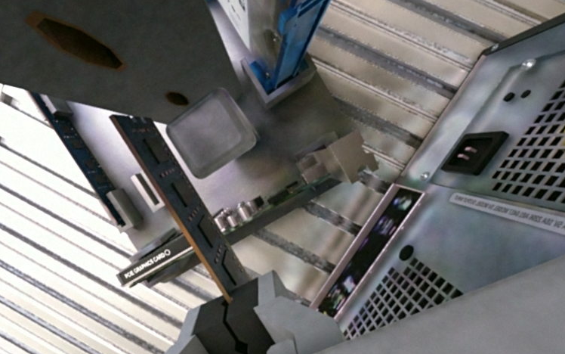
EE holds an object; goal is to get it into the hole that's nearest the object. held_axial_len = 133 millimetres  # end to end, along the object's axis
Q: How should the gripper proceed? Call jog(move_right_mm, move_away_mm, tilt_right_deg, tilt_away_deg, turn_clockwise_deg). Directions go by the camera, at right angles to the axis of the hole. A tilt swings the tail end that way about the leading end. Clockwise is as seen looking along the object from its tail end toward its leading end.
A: jog(-0.3, -14.2, 1, -5, 0)

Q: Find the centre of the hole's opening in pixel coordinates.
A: (88, 49)

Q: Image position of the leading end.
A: (133, 117)

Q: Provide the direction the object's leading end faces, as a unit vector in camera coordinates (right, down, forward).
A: [-0.52, -0.84, -0.15]

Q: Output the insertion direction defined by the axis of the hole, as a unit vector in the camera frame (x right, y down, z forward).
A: [-0.53, -0.84, -0.07]

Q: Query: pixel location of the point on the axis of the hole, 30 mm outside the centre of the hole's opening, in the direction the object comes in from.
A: (152, 150)

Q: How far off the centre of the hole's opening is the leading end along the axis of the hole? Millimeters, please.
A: 16 mm

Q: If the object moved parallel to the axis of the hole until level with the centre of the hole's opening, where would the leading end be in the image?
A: (104, 72)

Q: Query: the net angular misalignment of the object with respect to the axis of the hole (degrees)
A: 5°
